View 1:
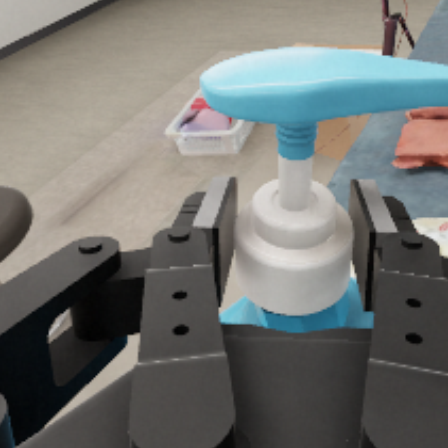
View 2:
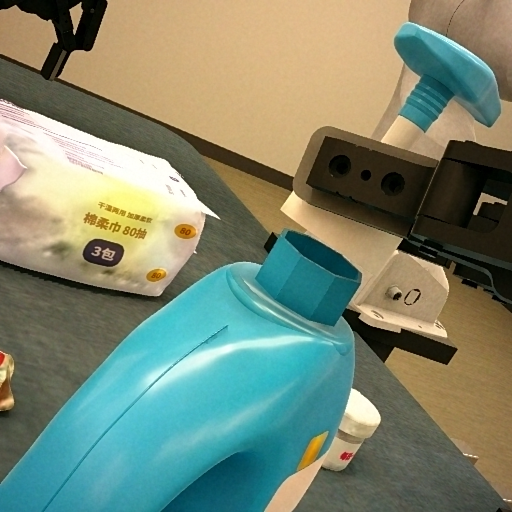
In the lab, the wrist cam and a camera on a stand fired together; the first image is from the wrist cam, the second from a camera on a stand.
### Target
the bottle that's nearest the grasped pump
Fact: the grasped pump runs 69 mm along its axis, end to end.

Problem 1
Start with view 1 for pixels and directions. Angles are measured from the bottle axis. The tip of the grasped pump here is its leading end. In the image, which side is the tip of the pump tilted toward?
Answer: Left

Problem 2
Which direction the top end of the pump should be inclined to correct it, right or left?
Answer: It should be inclined to the left.
